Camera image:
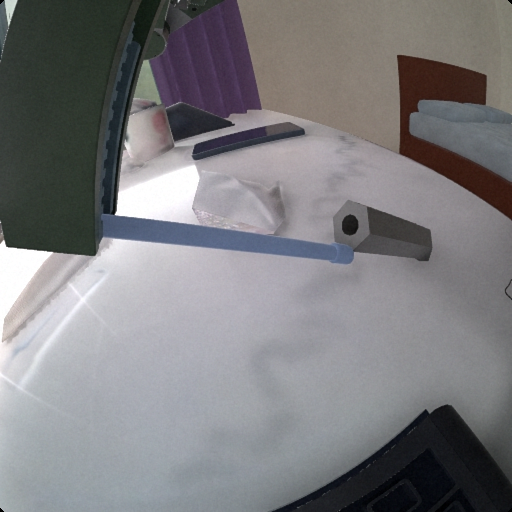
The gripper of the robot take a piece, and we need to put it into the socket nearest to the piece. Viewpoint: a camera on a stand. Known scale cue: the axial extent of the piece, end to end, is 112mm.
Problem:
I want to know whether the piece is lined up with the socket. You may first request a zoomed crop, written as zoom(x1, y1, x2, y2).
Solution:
zoom(270, 160, 420, 310)
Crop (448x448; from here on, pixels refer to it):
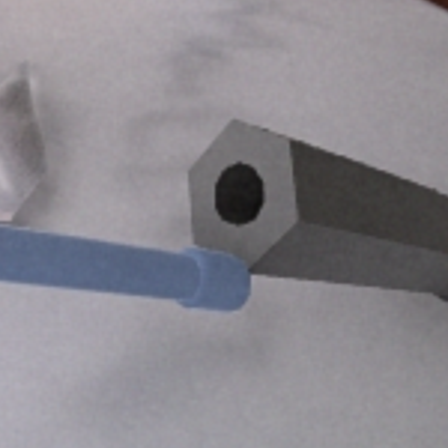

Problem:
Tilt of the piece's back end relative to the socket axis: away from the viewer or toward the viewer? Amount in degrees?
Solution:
5° away

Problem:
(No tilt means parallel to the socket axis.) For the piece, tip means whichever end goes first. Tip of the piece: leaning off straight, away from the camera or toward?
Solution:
Toward

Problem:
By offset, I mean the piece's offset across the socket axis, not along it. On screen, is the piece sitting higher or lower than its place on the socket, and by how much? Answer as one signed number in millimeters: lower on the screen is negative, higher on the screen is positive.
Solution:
-10.7 mm

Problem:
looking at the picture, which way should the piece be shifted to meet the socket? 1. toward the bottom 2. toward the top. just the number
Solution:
2

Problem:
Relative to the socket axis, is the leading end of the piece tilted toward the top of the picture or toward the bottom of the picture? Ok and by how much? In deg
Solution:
3° down

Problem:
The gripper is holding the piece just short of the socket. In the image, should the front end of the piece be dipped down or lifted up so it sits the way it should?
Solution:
up
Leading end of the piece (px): [232, 284]
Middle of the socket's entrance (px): [239, 194]
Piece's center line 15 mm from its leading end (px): [135, 268]
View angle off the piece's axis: 44°
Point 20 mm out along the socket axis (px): [115, 168]
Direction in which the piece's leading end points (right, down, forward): [0.90, 0.11, 0.41]
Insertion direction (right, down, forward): [0.87, 0.05, 0.48]

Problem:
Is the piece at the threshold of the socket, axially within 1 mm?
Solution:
Yes
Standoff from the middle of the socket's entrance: 0.9 mm
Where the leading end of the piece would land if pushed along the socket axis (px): [237, 284]
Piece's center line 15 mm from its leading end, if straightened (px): [142, 276]
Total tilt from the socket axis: 5°
